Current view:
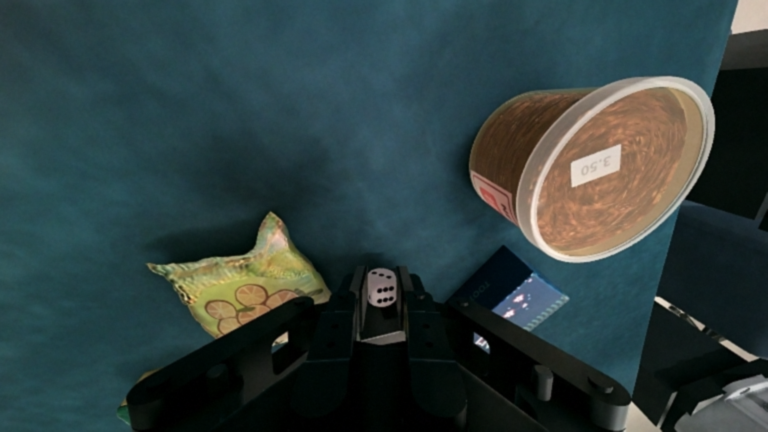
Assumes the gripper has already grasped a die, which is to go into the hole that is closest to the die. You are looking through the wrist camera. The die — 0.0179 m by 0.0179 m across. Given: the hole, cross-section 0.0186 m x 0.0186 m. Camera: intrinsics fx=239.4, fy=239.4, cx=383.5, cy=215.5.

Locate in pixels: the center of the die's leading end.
(381, 298)

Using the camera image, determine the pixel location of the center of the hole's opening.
(393, 305)

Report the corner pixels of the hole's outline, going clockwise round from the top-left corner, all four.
(376, 298), (402, 293), (412, 313), (384, 320)

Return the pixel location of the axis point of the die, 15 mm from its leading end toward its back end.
(381, 278)

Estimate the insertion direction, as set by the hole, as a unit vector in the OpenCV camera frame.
[-0.01, 0.90, 0.44]

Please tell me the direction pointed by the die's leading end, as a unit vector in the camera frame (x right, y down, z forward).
[-0.01, 0.95, 0.30]

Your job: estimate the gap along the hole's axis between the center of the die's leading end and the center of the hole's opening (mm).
3 mm

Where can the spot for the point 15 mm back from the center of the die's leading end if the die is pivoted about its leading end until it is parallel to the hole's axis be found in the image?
(381, 280)

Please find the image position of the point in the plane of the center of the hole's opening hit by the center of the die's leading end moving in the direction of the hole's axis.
(381, 301)

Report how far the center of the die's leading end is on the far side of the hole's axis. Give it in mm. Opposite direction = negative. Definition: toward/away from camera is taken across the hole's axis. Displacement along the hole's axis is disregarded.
3

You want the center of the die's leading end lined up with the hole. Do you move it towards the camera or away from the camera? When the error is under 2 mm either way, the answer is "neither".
Towards

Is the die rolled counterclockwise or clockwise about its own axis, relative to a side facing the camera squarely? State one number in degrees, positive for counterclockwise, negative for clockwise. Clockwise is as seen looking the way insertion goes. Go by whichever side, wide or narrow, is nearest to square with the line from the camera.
17

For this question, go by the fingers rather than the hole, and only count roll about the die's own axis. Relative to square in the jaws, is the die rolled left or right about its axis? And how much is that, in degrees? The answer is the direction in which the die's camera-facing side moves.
Right, 18°

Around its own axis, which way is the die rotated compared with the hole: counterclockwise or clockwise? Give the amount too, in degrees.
Counterclockwise, 2°

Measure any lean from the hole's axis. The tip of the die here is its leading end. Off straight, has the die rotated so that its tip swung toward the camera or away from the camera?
Toward the camera

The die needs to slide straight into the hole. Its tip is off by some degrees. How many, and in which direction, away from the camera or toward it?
9 degrees, toward the camera.
